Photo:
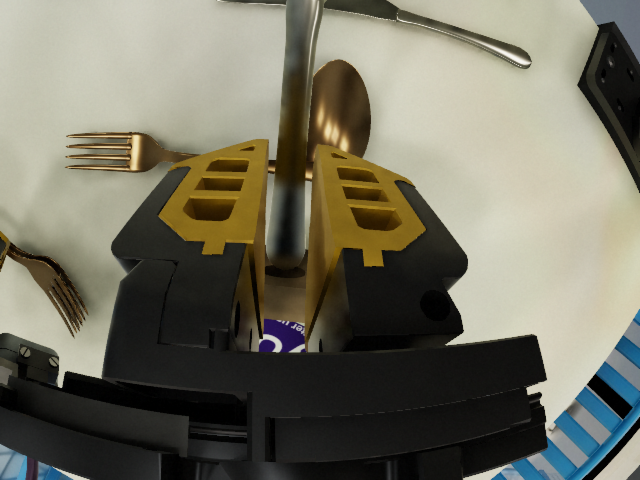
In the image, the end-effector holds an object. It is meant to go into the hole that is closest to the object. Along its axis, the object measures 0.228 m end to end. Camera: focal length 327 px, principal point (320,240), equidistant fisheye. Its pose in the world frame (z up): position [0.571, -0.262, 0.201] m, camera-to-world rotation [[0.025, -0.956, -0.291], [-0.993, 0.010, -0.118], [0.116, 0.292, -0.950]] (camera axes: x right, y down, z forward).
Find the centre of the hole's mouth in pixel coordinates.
(283,271)
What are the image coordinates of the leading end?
(284,267)
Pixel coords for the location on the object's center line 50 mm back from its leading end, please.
(291,175)
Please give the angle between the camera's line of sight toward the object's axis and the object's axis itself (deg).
40°
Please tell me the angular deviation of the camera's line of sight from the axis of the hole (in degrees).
42°
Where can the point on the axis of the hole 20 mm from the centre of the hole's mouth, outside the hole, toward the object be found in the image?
(286,239)
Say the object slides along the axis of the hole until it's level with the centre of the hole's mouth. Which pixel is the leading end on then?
(284,268)
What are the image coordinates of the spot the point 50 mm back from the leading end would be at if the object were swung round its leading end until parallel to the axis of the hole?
(291,172)
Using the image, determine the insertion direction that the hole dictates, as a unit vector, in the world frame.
[-0.90, 0.05, -0.44]
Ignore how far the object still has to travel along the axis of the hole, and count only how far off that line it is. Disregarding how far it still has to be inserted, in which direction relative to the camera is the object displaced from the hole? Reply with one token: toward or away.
away
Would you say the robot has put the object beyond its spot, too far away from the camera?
Yes
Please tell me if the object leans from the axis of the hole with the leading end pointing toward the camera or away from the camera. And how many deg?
Away, 2°
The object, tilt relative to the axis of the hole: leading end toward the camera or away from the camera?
Away
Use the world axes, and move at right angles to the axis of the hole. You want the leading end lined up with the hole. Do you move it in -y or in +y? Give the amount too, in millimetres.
+y, 0.2 mm
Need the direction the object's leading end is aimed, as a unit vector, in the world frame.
[-0.88, 0.05, -0.47]
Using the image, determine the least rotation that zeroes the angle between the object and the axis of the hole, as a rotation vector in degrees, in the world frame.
[0, 2, 0]
